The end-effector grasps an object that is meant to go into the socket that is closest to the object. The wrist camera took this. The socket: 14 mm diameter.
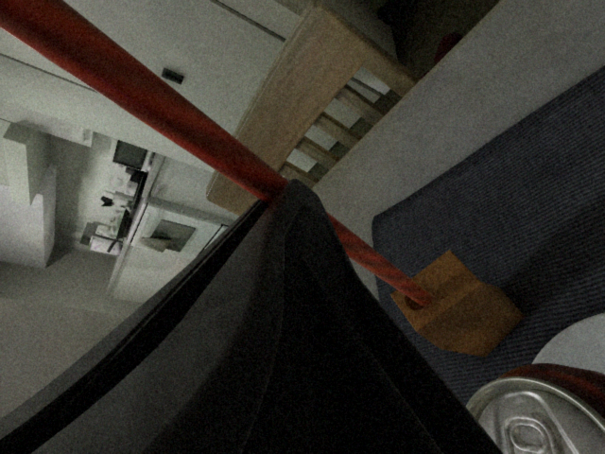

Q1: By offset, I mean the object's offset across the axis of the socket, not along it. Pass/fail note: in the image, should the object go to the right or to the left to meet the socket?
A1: To the left

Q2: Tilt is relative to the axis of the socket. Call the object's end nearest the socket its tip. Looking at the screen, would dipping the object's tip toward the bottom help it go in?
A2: Yes

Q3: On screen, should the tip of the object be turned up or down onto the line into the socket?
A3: down

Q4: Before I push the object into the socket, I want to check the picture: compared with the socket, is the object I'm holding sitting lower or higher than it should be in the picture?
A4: lower

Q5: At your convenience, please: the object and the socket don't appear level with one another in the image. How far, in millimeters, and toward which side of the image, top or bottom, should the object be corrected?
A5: Toward the top, 2.1 mm

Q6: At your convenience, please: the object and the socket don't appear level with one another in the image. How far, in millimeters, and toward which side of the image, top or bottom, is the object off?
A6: Toward the bottom, 2.1 mm
